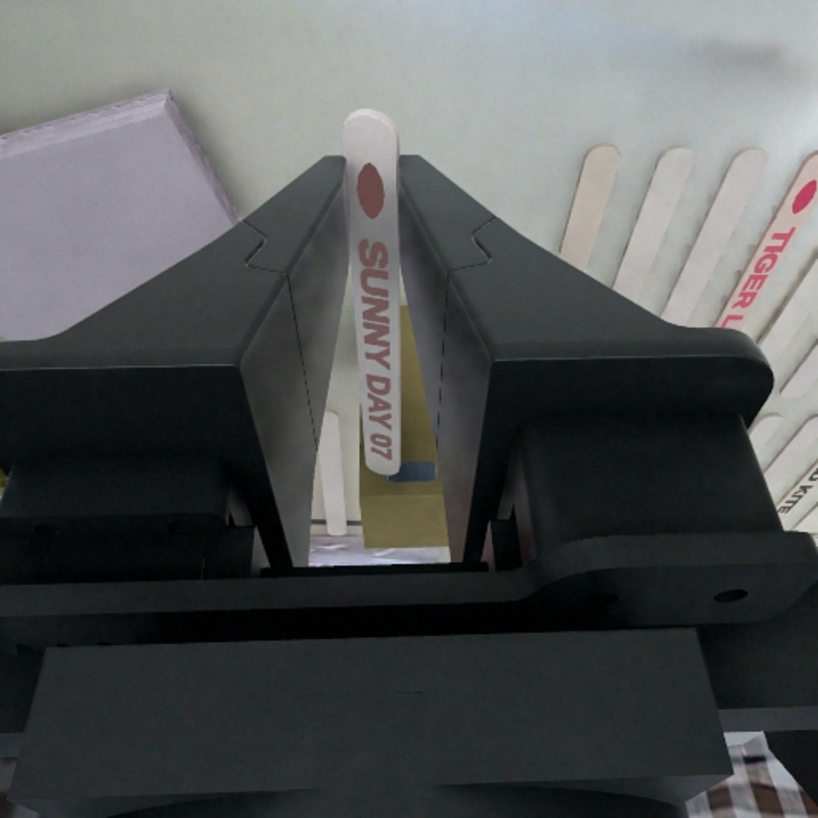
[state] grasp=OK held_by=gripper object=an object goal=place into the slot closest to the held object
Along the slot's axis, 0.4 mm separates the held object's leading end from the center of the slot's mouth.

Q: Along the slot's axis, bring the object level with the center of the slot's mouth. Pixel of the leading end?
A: (383, 472)
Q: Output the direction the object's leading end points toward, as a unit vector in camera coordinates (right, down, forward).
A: [-0.01, 0.59, 0.81]
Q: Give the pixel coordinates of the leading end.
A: (383, 471)
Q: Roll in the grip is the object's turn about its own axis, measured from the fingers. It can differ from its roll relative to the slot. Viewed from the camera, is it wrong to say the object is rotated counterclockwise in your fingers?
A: Yes
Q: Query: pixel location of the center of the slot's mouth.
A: (411, 471)
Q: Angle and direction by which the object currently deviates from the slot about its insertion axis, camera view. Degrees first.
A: 14° clockwise
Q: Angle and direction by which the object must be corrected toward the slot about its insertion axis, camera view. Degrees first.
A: 14° counterclockwise
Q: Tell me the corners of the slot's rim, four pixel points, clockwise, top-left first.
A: (386, 462), (434, 461), (435, 480), (386, 482)
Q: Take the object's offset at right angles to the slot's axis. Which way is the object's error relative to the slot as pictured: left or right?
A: Left
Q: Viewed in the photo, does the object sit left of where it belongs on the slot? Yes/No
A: Yes
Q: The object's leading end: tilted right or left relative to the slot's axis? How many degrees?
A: left, 1 degree
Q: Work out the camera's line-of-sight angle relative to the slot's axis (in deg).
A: 31 degrees
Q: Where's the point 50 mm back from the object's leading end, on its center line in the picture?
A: (378, 359)
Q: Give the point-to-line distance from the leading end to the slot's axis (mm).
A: 7.9 mm
